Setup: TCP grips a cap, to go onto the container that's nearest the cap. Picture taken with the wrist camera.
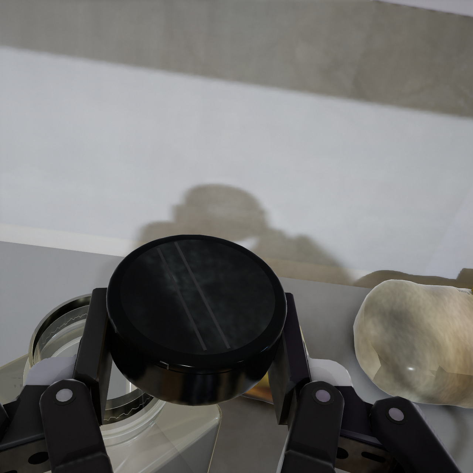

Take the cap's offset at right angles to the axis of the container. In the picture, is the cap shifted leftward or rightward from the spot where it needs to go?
It's shifted rightward.
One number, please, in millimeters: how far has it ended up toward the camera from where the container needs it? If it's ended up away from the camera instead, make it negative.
+10.3 mm
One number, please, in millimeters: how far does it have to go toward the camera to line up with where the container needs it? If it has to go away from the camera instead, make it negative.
-10.3 mm
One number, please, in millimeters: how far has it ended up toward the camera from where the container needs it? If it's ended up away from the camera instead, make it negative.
+10.3 mm
